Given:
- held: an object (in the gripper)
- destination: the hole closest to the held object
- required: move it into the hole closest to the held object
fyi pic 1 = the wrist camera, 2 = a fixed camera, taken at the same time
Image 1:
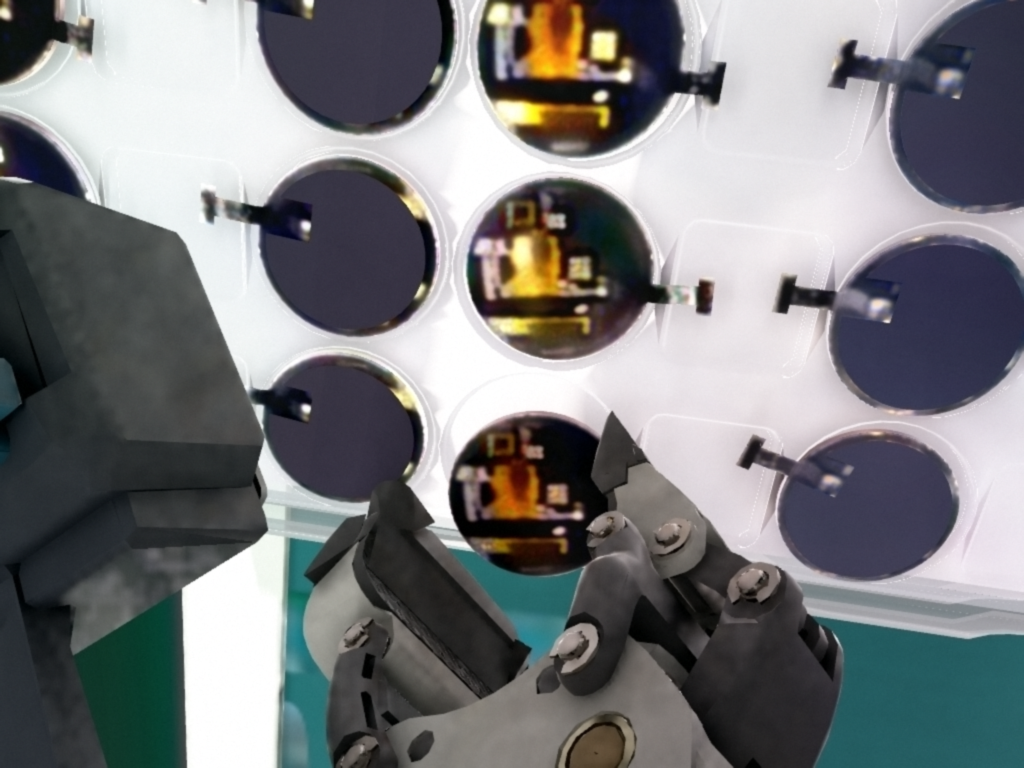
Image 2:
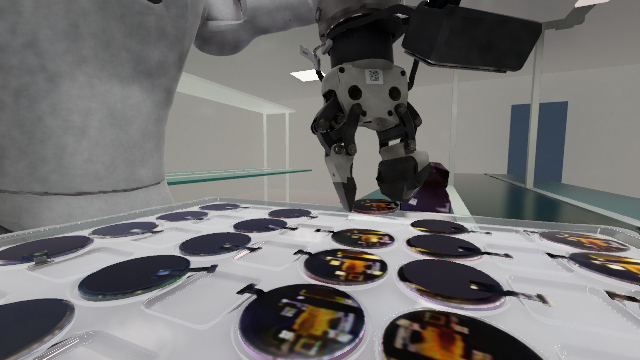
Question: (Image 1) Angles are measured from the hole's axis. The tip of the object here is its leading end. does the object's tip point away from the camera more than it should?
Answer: yes
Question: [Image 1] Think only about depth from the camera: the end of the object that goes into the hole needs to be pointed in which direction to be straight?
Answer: Toward the camera
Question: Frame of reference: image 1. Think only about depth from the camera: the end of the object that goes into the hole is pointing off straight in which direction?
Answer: Away from the camera
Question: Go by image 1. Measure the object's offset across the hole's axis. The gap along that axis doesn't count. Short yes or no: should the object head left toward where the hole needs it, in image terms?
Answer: Yes
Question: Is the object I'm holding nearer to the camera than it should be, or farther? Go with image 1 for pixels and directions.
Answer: It's farther than it should be.
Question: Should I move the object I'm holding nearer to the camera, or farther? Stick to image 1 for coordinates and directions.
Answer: I should move it nearer.
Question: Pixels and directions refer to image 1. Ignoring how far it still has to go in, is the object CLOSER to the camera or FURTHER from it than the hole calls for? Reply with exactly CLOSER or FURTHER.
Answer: FURTHER
